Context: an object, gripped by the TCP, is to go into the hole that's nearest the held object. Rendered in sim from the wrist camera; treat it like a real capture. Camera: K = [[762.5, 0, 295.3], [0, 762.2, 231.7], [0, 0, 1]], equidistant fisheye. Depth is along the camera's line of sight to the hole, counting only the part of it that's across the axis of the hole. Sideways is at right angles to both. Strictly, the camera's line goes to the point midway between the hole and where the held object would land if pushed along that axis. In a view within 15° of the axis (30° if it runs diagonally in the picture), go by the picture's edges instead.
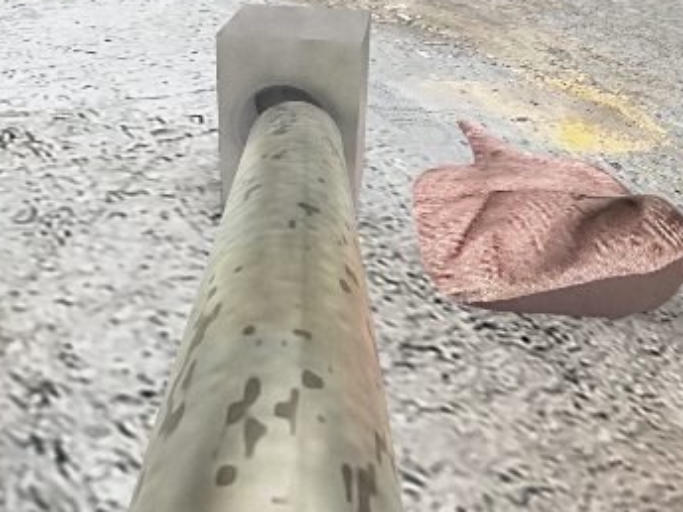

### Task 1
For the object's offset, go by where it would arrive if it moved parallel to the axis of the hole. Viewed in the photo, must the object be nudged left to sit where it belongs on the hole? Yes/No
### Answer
Yes

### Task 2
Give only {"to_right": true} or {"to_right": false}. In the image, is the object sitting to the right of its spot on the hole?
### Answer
{"to_right": true}

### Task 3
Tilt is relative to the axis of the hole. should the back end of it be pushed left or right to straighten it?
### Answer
left

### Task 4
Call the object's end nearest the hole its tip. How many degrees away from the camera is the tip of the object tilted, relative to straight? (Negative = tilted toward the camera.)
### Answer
13°

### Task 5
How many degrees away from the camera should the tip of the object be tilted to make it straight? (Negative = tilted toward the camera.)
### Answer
-13°
